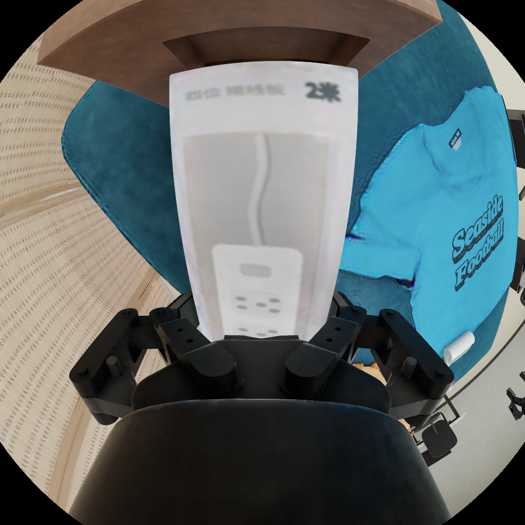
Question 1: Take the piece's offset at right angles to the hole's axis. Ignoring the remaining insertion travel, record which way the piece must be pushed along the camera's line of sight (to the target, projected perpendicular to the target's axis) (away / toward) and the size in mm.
Toward, 4.7 mm

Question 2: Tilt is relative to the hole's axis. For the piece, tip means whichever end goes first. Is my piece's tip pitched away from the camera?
No.
